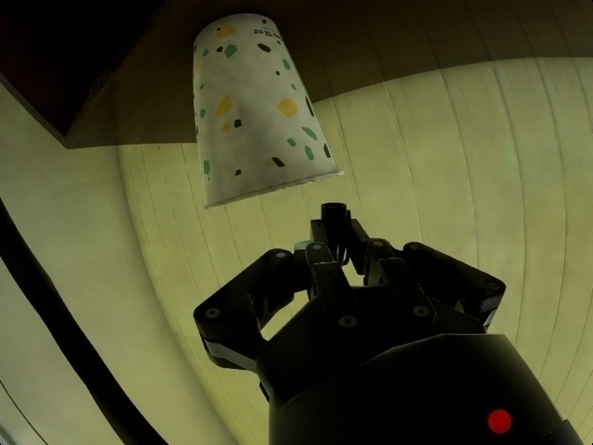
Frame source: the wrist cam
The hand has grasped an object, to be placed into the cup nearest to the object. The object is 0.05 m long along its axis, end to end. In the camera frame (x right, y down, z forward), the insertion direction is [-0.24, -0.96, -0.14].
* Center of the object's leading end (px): [333, 204]
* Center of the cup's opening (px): [272, 191]
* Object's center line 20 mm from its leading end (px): [333, 233]
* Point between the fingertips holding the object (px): [333, 233]
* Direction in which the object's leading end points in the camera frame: [-0.04, -0.97, -0.25]
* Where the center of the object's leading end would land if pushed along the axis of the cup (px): [327, 178]
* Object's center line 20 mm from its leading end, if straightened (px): [340, 233]

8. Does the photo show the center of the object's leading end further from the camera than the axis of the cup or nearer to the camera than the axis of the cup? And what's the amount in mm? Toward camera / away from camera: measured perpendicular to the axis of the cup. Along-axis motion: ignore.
Unclear from this view: somewhere between 5.0 mm nearer and 18.0 mm further. A closer look or another angle would help.

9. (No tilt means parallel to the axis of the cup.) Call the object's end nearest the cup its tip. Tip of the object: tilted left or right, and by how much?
Right by 12°

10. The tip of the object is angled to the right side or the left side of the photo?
It is angled to the right side.

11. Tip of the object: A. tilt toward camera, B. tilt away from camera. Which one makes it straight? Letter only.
B

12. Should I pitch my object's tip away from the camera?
Yes.
